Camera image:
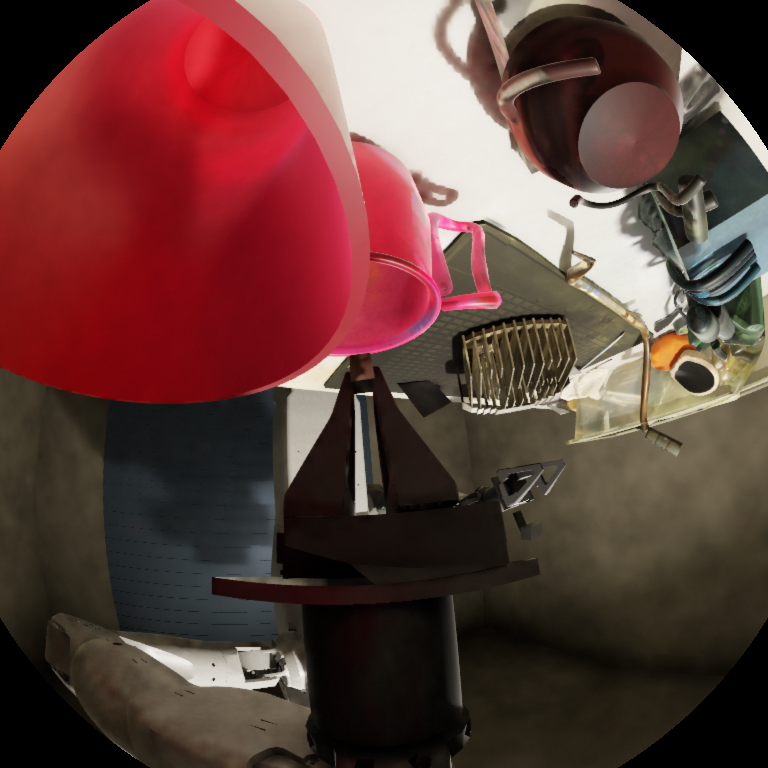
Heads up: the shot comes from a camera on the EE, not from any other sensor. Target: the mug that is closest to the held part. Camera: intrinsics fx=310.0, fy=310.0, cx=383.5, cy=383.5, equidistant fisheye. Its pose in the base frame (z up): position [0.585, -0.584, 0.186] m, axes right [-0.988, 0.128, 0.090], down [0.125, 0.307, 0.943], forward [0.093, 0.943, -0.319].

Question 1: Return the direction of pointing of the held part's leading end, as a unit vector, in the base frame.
[0.02, 0.08, -1.00]
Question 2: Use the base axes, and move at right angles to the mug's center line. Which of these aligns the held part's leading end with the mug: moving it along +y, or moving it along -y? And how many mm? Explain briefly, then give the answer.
Move right ≈ -4.9 mm, along [-0.98, 0.19, 0.00]
Move to the far side ≈ -5.3 mm, along [0.19, 0.98, 0.00]
y: -4.9 × 0.19 + -5.3 × 0.98 = -6.1 mm
Answer: -y, 6.1 mm
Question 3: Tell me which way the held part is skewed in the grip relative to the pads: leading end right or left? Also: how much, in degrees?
left, 1°
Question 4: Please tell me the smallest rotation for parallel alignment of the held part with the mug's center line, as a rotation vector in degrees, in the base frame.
[-4, 1, 0]
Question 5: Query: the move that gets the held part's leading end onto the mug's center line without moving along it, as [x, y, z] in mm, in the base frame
[3.8, -6.1, 0.0]
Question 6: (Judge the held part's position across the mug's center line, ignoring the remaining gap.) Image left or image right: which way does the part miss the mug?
Image right
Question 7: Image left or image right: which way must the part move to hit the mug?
Image left
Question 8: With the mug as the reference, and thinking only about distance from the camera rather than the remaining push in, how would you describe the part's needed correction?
Closer to the camera
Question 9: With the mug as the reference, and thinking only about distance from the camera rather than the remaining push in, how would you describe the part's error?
Further from the camera than the target
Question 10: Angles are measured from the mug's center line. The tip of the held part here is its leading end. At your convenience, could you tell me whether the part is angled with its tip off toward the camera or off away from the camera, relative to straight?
Away
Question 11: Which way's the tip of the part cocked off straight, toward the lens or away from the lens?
Away
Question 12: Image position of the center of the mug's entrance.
[347, 317]
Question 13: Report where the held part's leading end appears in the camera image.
[360, 361]
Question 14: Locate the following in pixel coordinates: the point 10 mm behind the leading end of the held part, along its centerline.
[361, 380]
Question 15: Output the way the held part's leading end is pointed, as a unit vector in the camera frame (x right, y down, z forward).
[-0.09, -0.92, 0.39]
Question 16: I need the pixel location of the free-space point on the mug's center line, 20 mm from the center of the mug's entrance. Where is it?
[349, 353]
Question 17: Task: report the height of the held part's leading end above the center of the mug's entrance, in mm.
22.4 mm
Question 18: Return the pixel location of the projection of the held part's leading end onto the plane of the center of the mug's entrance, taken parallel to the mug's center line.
[357, 322]
